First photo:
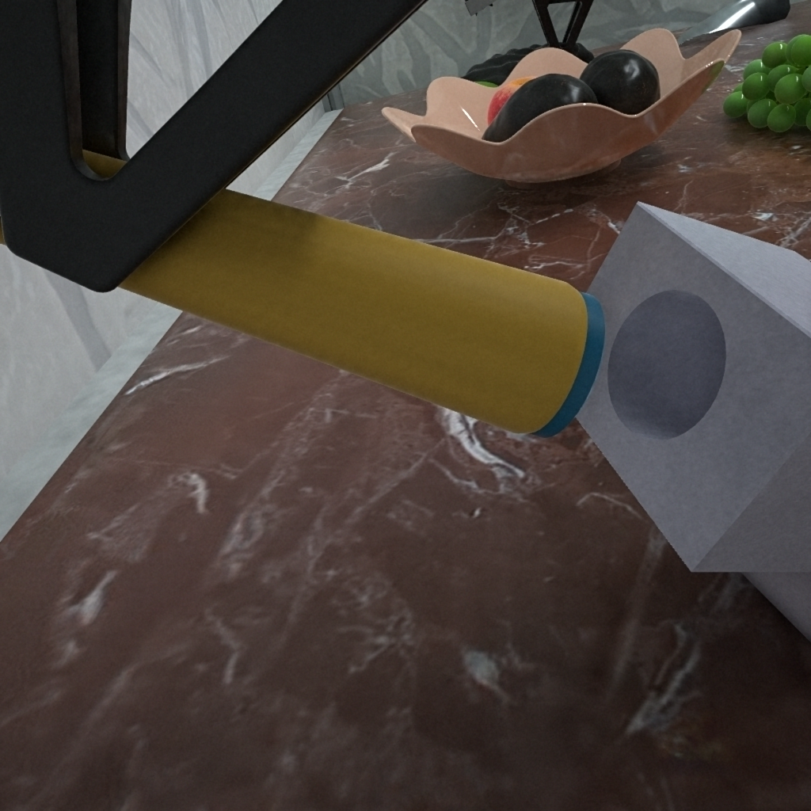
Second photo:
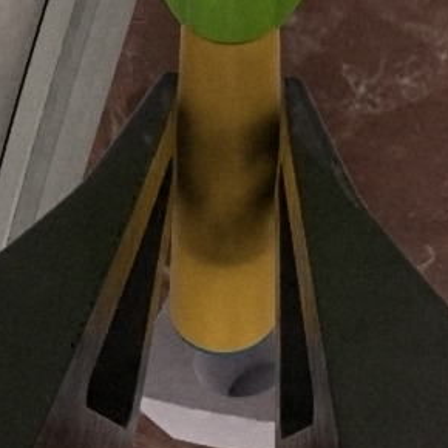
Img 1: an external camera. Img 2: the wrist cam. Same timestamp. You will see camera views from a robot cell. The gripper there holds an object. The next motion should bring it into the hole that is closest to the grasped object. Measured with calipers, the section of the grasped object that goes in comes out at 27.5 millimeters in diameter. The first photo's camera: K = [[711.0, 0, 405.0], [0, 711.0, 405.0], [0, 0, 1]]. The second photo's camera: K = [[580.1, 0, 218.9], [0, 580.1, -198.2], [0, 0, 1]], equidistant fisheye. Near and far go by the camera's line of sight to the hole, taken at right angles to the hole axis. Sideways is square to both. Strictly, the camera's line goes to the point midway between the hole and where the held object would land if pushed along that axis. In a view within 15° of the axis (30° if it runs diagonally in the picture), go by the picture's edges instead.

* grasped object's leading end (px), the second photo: [223, 315]
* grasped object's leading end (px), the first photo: [566, 367]
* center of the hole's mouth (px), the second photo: [242, 355]
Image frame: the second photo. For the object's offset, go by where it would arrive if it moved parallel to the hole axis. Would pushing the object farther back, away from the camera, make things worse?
Yes
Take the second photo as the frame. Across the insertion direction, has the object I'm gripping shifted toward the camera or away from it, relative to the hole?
It has shifted away from the camera.
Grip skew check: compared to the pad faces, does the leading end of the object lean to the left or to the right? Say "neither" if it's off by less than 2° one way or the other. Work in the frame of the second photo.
neither
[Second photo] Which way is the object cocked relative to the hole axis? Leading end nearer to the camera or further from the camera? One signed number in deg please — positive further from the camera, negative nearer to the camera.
10
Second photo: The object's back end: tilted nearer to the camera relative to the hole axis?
yes
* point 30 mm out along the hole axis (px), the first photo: [533, 341]
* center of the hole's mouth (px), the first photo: [661, 365]
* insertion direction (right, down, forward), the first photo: [0.89, 0.11, 0.45]
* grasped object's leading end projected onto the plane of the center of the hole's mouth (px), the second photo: [242, 346]
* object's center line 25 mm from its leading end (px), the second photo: [224, 275]
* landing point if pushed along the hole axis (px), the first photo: [655, 382]
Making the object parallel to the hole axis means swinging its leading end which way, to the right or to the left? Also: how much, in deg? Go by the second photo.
11° right
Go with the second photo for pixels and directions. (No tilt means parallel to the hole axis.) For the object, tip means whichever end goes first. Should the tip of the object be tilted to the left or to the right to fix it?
The tip should be tilted to the right.
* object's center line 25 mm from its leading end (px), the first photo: [436, 325]
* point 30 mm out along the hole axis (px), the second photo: [215, 311]
